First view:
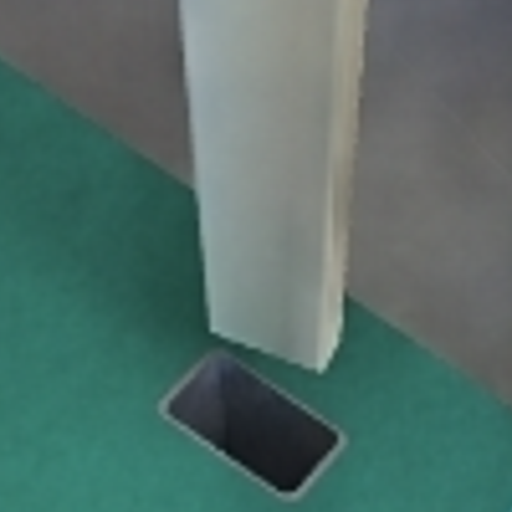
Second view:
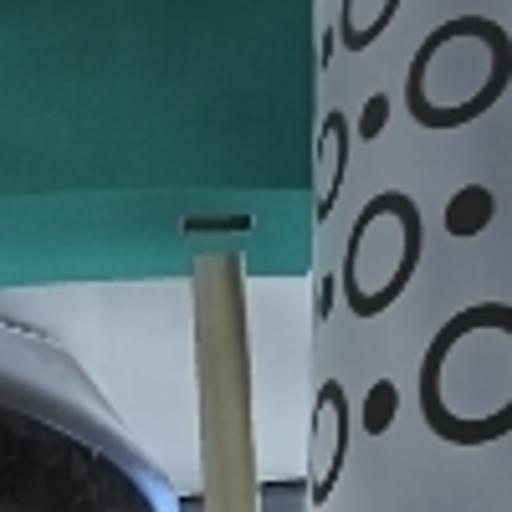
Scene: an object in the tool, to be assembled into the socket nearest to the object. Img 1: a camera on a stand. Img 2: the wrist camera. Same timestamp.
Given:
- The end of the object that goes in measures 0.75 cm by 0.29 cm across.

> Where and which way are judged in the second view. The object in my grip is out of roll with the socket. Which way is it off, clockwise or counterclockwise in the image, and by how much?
Counterclockwise, by 15°.
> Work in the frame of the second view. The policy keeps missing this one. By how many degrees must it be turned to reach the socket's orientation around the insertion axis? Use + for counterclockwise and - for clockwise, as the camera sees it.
-15°
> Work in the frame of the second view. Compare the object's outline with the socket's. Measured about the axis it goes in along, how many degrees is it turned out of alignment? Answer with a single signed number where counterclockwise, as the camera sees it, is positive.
+15 degrees
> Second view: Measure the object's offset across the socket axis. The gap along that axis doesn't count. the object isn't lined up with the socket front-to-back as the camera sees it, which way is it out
forward, toward the camera
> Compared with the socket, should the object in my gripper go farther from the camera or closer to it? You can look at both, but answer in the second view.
It should go farther from the camera.
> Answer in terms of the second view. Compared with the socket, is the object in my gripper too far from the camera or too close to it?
It's too close to the camera.
